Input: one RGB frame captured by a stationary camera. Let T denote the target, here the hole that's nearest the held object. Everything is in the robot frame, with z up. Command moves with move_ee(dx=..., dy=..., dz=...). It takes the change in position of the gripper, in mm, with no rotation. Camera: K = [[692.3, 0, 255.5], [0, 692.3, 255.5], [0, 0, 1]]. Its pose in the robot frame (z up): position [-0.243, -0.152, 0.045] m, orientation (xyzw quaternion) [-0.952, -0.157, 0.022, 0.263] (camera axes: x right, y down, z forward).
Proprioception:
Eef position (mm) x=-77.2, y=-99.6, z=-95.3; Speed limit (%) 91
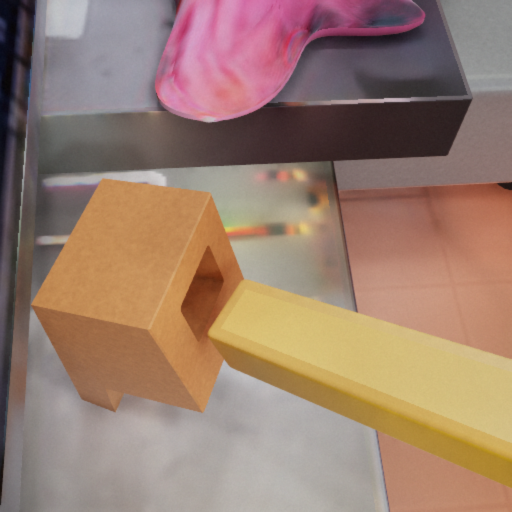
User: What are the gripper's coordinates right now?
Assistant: x=-77.2, y=-99.6, z=-95.3

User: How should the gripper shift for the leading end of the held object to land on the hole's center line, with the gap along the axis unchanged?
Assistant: move_ee(dx=-1.4, dy=5.9, dz=5.4)
